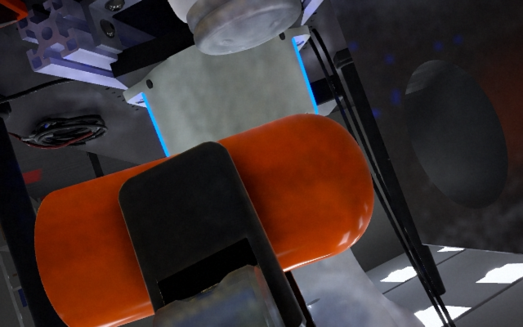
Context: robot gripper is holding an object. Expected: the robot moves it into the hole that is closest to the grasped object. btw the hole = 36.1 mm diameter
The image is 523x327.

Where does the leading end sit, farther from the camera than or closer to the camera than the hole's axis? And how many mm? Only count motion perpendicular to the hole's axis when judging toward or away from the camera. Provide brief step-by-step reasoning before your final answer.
Leading end at (366, 165), hole at (449, 135)
Gap along the axis ≈ 22.6 mm
Pushed straight in, it lands at (456, 132)
Its miss has a component of 7.5 px closer to the camera
Scale that way ≈ 2.51 px/mm
Offset = 7.5 / 2.51 = 3.0 mm
Final answer: 3.0 mm closer
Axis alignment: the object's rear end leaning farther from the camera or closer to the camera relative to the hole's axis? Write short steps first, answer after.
If it were straight, the object would be seen about 68° from end-on
It's seen about 83° from end-on
Its rear end leans 83 - 68 = 15° farther from the camera, so its leading end points closer to the camera
Final answer: Farther
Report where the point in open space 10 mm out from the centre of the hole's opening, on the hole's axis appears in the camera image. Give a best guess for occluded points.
(411, 149)
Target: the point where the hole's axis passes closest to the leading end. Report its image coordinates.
(362, 167)
